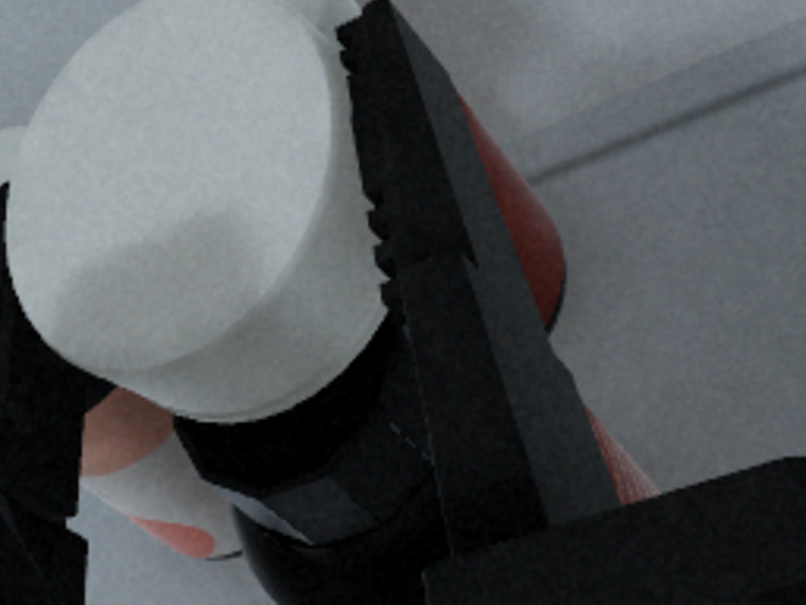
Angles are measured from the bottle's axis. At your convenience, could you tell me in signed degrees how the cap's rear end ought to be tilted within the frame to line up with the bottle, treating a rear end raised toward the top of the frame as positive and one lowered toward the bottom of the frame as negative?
+8°
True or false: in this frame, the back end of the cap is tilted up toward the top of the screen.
False
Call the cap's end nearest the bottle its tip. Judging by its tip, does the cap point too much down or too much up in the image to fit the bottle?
up
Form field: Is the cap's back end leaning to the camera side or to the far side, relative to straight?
The back end leans 10° to the camera side.
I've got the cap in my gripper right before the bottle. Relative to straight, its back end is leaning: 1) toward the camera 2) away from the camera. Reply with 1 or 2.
1
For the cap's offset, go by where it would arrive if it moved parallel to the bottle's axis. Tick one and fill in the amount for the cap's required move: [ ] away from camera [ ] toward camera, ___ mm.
Away from camera, 16 mm
